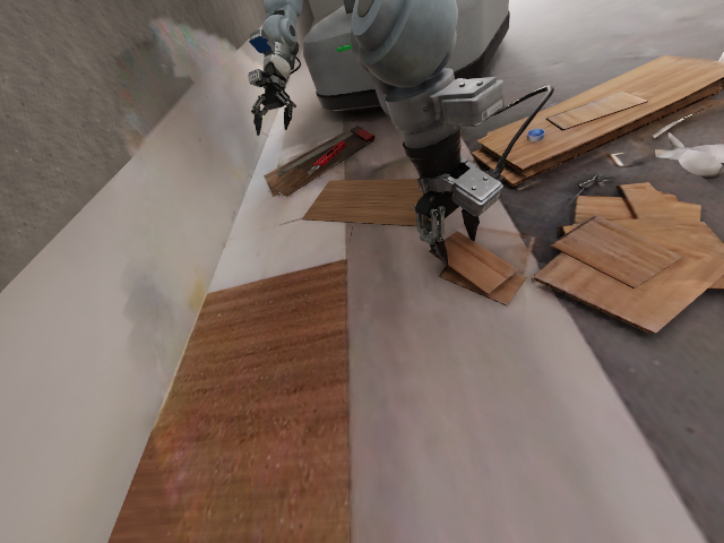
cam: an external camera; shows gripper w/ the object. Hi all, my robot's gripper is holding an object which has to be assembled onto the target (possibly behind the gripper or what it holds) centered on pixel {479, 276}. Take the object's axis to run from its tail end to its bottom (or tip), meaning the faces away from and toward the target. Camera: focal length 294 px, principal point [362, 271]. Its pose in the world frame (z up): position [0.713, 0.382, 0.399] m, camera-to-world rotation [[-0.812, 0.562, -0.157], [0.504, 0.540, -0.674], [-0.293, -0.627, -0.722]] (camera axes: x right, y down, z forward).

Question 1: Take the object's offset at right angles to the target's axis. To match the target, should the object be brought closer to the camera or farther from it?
Closer
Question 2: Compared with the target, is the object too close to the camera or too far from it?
Too far
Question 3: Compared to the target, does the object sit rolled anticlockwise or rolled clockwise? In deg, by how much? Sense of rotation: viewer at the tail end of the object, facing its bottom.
Clockwise, 9°
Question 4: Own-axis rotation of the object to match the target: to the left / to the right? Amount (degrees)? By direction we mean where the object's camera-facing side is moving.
Right, 9°
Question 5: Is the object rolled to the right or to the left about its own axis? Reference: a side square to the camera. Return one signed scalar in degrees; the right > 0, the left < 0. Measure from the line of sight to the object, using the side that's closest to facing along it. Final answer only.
-27
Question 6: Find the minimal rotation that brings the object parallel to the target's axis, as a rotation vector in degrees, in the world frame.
[12, 2, 0]
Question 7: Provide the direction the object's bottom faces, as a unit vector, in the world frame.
[0.03, -0.20, -0.98]
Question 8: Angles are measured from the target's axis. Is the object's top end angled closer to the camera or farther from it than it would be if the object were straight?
It's angled closer to the camera.
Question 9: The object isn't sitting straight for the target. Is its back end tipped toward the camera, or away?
Toward
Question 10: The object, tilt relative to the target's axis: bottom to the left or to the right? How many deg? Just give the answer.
Left, 9°
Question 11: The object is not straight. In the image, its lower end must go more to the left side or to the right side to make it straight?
right
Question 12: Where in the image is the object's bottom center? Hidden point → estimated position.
[471, 260]
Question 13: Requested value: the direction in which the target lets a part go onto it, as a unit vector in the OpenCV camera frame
[0.29, 0.63, 0.72]
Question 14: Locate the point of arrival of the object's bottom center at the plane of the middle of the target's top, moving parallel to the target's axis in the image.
[471, 268]
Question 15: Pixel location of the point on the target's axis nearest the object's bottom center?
[479, 269]
